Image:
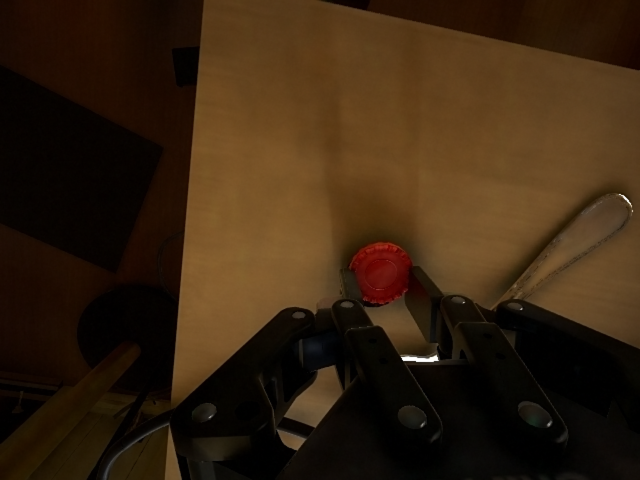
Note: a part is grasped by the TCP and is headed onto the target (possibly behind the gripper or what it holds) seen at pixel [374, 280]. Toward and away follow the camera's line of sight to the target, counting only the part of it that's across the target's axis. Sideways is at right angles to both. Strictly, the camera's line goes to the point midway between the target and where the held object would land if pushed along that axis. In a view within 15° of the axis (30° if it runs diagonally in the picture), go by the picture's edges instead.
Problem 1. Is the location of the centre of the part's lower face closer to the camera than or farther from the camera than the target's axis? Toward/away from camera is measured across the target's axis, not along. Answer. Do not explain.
Closer
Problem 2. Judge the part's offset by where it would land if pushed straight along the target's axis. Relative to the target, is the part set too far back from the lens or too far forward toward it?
Too far forward toward the lens, 4.7 mm.
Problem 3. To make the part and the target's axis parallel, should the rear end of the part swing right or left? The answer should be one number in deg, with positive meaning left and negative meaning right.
0
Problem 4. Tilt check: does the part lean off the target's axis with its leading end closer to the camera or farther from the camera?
Closer
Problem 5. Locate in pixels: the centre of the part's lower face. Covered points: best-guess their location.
(379, 271)
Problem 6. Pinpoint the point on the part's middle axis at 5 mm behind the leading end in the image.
(381, 275)
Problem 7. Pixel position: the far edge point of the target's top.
(386, 305)
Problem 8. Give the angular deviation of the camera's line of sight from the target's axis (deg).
24
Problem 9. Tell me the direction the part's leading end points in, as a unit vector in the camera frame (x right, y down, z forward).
[-0.04, -0.32, 0.95]
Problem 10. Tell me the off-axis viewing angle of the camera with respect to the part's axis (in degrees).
27
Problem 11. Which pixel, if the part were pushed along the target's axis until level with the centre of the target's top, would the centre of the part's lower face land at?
(378, 269)
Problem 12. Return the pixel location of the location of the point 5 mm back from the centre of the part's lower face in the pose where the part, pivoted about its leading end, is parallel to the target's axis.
(381, 274)
